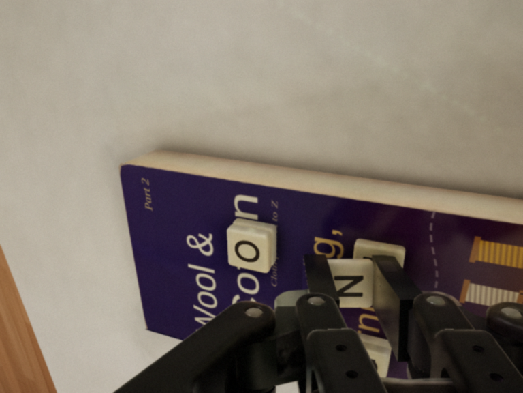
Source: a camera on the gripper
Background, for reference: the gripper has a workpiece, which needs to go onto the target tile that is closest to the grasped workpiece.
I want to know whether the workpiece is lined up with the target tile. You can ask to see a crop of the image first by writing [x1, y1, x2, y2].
[260, 180, 430, 350]
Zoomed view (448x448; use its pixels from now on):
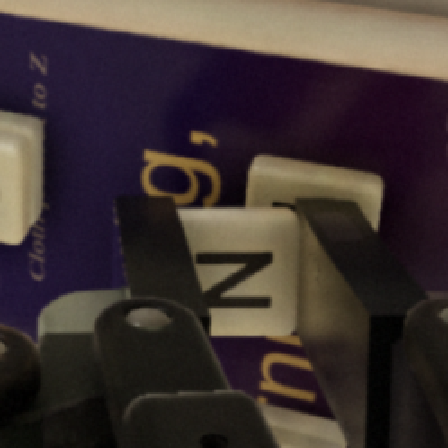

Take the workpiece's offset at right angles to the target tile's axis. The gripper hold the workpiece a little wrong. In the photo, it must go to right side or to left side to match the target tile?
Right side

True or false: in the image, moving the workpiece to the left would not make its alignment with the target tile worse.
False

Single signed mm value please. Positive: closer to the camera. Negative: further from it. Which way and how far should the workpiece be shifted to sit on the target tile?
6

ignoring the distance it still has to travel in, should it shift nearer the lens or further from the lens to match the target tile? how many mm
nearer the lens, 6 mm

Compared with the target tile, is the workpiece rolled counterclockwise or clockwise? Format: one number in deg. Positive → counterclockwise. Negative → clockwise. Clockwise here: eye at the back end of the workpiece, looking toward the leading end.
3

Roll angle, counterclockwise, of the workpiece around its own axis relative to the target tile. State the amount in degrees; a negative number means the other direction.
3

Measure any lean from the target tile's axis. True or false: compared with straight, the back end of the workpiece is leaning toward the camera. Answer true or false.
true

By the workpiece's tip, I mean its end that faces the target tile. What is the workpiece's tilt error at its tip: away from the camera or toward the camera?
The tip is off by 14° away from the camera.

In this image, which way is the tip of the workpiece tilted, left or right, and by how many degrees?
Left, 17 degrees

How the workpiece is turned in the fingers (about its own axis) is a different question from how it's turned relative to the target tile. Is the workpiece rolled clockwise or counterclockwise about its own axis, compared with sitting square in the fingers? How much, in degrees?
Counterclockwise, 1 degree

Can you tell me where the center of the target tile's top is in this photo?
(307, 232)

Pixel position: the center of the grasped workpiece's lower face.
(228, 266)

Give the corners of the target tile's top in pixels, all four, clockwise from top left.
(248, 165), (384, 189), (366, 298), (237, 271)

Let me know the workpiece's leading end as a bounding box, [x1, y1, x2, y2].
[163, 205, 296, 324]

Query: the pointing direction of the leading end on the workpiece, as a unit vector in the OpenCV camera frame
[0.03, -0.26, 0.97]

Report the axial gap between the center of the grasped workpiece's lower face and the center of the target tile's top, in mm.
6 mm

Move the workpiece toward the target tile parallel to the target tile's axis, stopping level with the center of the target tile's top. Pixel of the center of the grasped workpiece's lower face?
(236, 242)
